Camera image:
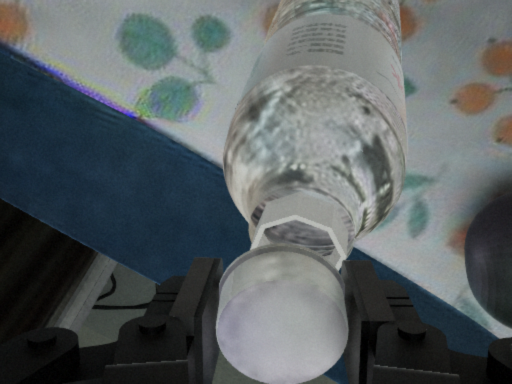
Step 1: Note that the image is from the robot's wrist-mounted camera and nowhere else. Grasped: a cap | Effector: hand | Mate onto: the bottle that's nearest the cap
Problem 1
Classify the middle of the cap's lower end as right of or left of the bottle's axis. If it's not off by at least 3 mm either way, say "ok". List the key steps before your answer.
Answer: Leading end at (281, 298), bottle at (297, 254)
Gap along the axis ≈ 17.4 mm
Pushed straight on, it lands at (290, 253)
Its miss has a component of 6.7 px left
Scale that way ≈ 3.77 px/mm
Offset = 6.7 / 3.77 = 1.8 mm
So: ok
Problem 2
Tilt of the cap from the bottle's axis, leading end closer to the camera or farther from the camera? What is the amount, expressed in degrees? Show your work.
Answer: Leading end at (281, 298)
10 mm back along its center line: (281, 324)
If it were straight, that would be at (276, 329)
The difference has a component of 5.0 px closer to the camera
At about 3.06 px/mm, that's 5.0 / 3.06 = 1.6 mm
Its back end leans asin(1.6 / 10) = 9° that way, so its leading end points farther from the camera
So: 9° farther
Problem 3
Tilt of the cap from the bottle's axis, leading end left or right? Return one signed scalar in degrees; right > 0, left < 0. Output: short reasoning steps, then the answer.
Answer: Leading end at (281, 298)
10 mm back along its center line: (281, 324)
If it were straight, that would be at (276, 329)
The difference has a component of 4.6 px right
At about 4.37 px/mm, that's 4.6 / 4.37 = 1.1 mm
Its back end leans asin(1.1 / 10) = 6° that way, so its leading end points left
So: -6
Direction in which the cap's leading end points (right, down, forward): [0.04, -0.42, 0.90]
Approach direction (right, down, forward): [0.17, -0.55, 0.82]
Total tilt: 11°
